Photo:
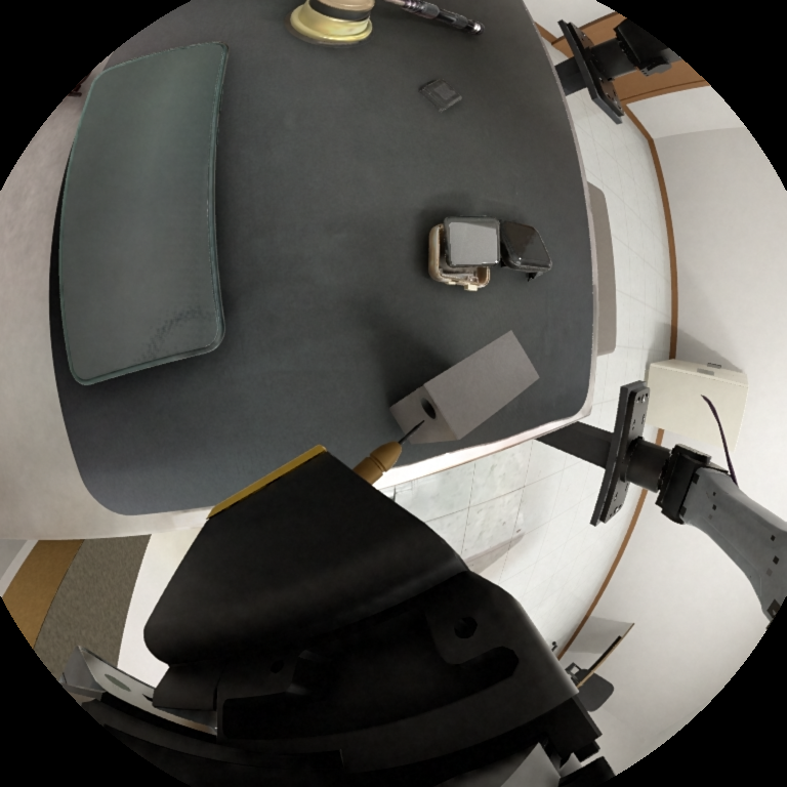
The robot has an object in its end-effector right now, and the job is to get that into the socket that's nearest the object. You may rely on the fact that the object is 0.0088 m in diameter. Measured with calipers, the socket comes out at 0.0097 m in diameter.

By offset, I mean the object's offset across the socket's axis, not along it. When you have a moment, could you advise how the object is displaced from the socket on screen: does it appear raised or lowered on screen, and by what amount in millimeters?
Lowered, 3.1 mm

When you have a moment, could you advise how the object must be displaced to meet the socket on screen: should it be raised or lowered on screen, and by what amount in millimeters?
Raised, 3.1 mm

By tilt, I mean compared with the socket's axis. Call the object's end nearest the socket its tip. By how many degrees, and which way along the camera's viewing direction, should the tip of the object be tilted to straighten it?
5° toward the camera

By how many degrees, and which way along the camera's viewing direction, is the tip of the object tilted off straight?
5° away from the camera

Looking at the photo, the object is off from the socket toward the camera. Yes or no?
Yes

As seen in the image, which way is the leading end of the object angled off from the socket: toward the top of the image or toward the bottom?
top

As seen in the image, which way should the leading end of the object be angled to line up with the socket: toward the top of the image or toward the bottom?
bottom

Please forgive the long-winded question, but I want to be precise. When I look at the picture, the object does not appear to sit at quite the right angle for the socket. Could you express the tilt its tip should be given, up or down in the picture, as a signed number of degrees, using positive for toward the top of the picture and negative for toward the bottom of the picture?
-9°
